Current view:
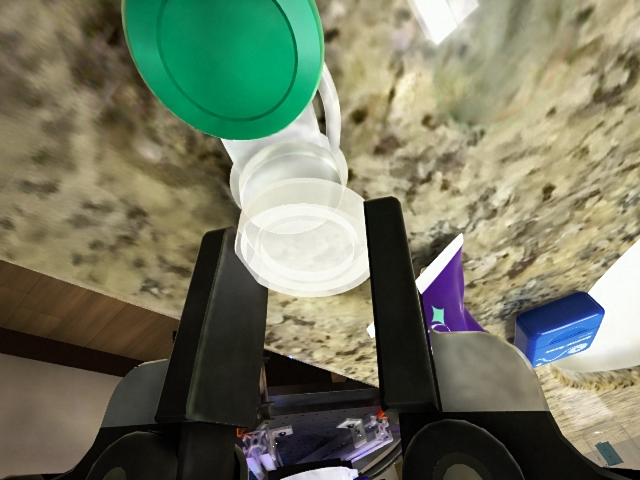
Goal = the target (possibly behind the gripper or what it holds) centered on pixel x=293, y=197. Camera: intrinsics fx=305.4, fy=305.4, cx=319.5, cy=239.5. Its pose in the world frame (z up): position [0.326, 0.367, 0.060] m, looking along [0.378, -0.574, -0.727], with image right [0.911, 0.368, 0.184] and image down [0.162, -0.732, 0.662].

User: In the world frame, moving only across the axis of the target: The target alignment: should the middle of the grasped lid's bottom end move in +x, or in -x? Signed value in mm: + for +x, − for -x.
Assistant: -3
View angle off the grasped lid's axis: 46 deg

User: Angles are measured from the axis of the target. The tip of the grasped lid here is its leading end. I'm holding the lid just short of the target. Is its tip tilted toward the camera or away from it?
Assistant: Toward the camera.

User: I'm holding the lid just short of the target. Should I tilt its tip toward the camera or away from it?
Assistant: Away from the camera.

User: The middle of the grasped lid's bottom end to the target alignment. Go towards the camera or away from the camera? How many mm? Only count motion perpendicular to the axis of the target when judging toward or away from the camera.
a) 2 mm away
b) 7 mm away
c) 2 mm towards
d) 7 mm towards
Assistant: c

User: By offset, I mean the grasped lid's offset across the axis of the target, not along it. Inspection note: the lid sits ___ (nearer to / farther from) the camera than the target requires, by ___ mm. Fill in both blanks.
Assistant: Farther from, 2 mm

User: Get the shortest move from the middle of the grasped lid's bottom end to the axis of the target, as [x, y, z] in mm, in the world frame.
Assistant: [-2.7, 1.2, 0.0]
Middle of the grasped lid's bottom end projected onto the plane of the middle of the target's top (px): [301, 203]
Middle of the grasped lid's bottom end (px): [308, 233]
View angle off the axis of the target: 34 deg

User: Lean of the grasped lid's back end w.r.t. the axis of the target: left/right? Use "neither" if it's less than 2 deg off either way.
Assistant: Left
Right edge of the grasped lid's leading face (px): [378, 228]

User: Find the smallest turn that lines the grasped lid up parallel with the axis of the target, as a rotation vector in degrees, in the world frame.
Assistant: [-9, 9, 0]
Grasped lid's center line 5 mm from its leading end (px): [307, 249]
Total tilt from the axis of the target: 13 deg
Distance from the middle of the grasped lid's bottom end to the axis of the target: 3 mm
